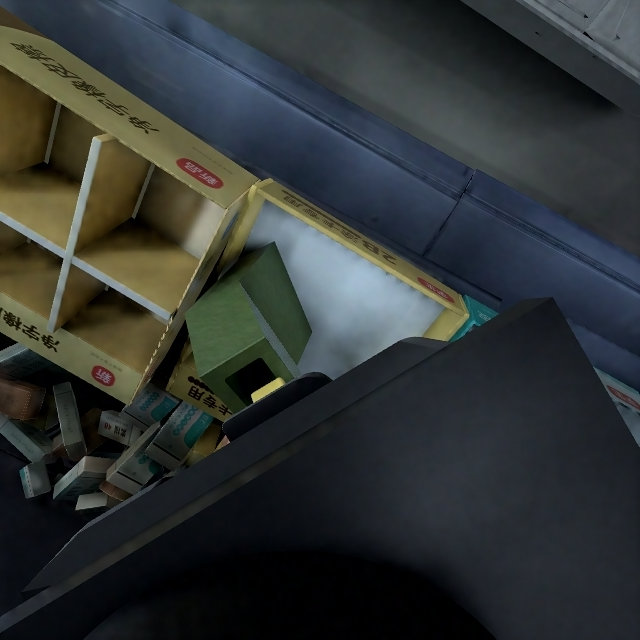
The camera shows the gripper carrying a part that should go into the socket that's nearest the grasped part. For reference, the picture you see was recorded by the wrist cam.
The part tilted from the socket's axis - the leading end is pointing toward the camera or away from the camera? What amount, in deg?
toward, 5°
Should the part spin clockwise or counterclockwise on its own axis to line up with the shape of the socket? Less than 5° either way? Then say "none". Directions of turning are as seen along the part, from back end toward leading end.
none
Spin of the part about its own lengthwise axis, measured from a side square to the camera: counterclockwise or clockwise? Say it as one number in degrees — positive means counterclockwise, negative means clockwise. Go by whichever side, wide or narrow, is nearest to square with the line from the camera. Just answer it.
11
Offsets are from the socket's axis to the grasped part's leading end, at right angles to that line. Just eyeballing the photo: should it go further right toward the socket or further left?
It should go further left.
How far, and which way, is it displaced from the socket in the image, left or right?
5 mm right
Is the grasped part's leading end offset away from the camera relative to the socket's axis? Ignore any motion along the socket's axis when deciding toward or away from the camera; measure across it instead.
yes
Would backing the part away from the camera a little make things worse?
Yes
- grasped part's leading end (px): (278, 401)
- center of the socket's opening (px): (259, 389)
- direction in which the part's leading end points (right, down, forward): [-0.37, -0.58, 0.73]
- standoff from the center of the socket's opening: 4 mm
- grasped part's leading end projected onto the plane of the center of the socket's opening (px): (275, 394)
